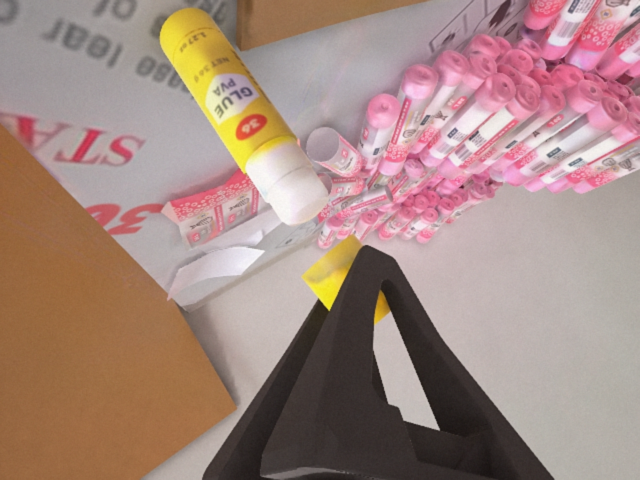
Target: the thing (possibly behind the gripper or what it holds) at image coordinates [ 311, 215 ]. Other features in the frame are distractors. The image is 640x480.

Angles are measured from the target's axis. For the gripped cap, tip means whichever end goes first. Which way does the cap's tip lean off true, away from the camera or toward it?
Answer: Toward
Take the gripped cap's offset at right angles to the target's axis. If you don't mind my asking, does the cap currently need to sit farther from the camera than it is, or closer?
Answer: closer
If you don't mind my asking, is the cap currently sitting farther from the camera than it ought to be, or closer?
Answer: farther
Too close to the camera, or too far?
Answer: Too far.
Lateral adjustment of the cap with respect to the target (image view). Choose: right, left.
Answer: Right
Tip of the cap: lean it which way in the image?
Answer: Right
